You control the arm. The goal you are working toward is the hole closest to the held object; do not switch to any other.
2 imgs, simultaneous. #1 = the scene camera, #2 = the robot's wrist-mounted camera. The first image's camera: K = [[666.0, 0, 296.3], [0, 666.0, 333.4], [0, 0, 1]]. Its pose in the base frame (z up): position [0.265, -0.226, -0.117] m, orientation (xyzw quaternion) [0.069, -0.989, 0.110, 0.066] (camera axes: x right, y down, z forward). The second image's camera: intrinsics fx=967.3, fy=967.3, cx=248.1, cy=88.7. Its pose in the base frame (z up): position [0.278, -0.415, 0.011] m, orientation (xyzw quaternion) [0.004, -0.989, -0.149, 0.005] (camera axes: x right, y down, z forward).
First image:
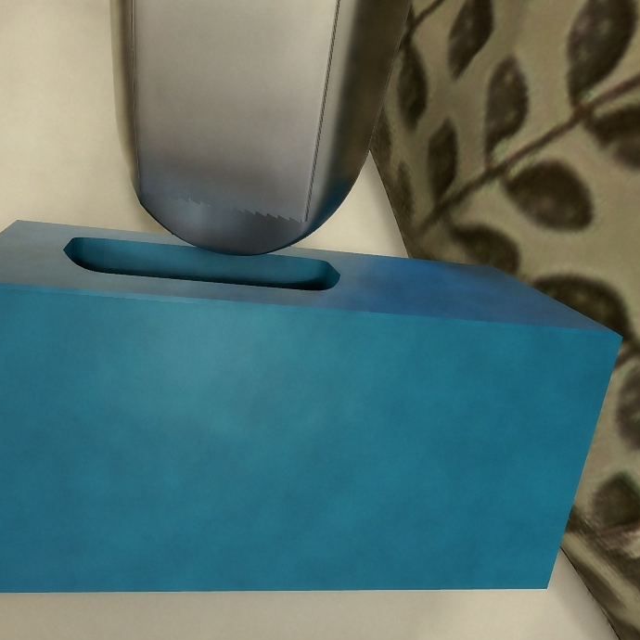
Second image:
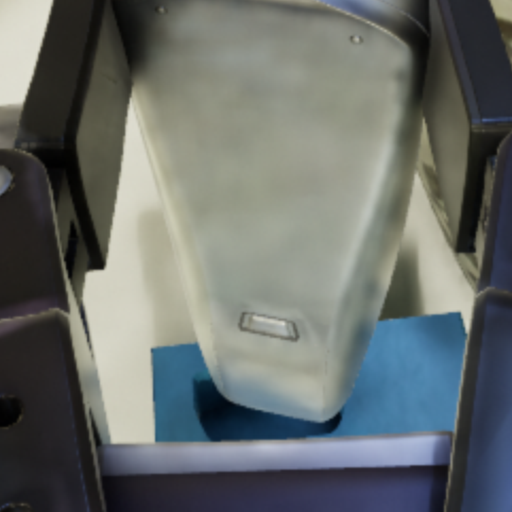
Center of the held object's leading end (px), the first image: (230, 246)
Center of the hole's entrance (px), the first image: (207, 263)
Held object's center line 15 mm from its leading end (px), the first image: (239, 144)
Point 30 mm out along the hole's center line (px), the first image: (227, 49)
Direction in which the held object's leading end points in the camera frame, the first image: [-0.13, 0.91, 0.40]
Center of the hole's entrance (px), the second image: (270, 399)
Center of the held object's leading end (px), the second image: (282, 396)
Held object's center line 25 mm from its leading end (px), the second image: (280, 362)
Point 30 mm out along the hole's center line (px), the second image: (268, 348)
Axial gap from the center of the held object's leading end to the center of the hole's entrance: 3.0 mm
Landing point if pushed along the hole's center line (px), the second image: (282, 401)
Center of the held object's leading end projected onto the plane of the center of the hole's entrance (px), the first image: (228, 266)
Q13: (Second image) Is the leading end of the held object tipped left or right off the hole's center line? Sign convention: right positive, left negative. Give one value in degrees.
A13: +0.3
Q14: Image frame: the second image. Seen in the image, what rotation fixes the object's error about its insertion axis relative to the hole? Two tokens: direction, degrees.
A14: anticlockwise 19.6
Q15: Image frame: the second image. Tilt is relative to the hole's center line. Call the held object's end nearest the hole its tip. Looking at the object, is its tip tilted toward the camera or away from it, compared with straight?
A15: away
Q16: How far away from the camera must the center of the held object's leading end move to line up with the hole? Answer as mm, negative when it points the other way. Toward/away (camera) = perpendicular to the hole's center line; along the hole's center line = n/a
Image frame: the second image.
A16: +0.6
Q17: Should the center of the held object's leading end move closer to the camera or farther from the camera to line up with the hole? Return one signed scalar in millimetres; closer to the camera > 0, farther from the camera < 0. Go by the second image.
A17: -0.6
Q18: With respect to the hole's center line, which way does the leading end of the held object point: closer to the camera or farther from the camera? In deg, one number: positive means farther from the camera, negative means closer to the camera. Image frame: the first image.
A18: +5.6
